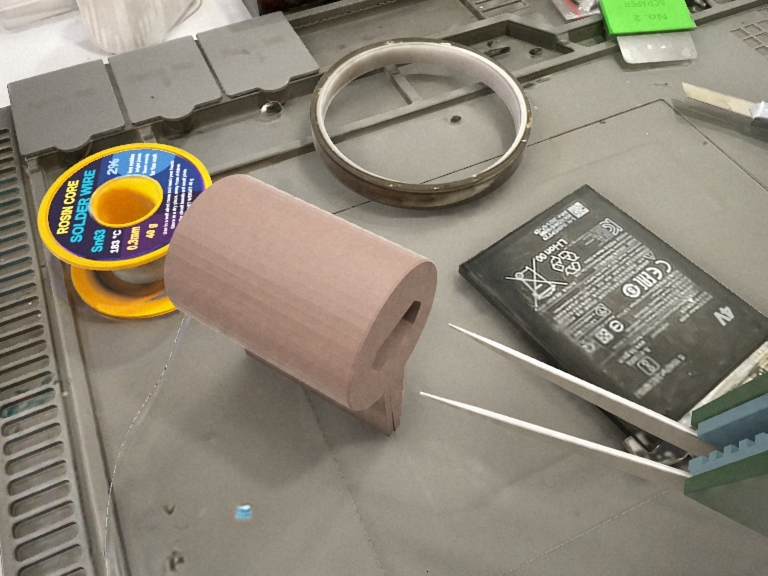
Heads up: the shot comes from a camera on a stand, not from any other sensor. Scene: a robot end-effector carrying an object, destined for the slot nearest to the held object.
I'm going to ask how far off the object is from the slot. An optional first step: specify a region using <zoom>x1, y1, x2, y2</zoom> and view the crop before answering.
<zoom>320, 166, 730, 576</zoom>
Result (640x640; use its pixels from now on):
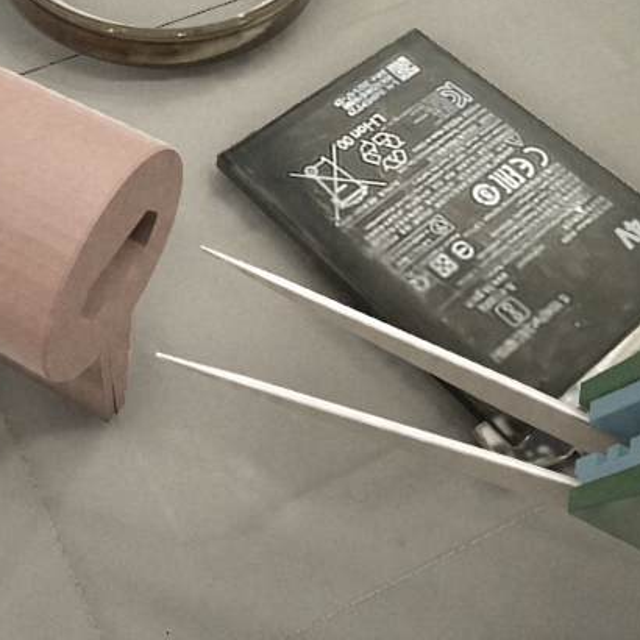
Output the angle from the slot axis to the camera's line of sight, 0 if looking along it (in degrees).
73°
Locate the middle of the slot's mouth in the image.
(119, 266)
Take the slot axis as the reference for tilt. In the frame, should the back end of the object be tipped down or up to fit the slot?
down
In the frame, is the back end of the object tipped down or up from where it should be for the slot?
up
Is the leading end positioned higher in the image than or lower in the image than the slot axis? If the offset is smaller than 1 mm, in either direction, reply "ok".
ok
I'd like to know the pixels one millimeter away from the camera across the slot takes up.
1.9
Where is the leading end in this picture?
(179, 299)
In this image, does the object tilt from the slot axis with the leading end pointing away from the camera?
No
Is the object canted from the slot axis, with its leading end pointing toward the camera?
Yes
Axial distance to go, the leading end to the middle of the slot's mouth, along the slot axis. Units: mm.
10 mm
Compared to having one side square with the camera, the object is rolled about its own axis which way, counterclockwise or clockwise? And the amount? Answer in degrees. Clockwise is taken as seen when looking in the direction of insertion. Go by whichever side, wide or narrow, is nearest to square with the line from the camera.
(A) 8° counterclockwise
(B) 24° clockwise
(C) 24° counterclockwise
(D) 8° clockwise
B
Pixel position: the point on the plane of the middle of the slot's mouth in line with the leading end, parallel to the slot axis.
(119, 268)
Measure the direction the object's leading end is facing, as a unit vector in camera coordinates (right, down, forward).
[-0.92, -0.37, 0.15]
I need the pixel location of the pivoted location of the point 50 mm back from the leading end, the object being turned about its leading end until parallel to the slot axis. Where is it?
(509, 470)
